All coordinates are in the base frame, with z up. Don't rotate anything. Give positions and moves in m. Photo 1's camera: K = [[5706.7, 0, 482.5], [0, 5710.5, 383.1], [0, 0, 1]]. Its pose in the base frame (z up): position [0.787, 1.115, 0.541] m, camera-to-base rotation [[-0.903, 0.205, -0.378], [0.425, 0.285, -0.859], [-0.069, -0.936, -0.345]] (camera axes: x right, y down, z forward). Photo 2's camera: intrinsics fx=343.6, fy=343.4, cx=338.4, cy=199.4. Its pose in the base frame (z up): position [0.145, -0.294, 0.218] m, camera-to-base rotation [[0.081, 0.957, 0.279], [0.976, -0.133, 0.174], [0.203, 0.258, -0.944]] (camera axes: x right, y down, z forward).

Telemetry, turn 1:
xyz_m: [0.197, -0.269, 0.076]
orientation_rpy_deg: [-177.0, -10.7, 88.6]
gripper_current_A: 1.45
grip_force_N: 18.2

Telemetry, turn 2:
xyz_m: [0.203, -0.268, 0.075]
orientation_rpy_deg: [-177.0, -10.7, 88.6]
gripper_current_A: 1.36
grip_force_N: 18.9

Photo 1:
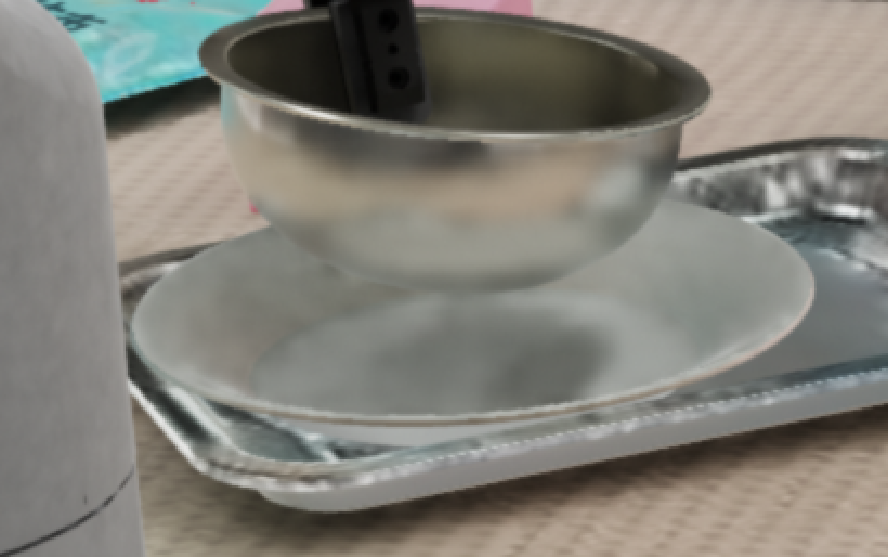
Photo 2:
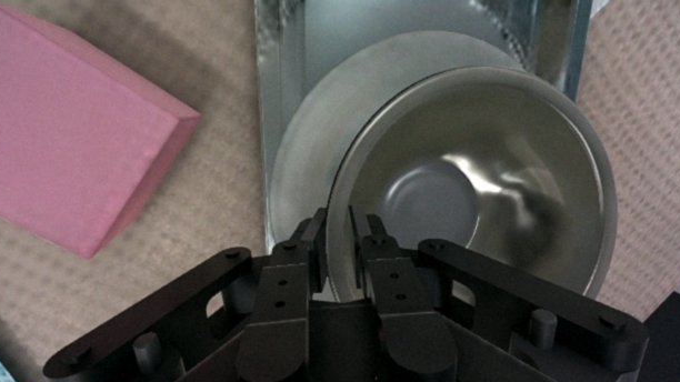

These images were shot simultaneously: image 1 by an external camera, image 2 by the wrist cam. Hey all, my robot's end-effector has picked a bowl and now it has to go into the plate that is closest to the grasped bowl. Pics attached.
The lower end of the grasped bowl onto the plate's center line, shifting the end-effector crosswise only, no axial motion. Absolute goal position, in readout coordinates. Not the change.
[0.197, -0.263, 0.075]
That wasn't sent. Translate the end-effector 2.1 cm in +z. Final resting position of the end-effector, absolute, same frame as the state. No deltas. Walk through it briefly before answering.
Now at [0.203, -0.268, 0.075]
Move by [0.000, 0.000, 0.021]
x: 0.203 + 0.000 = 0.203
y: -0.268 + 0.000 = -0.268
z: 0.075 + 0.021 = 0.096
Final answer: [0.203, -0.268, 0.096]
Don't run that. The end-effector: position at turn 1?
[0.197, -0.269, 0.076]
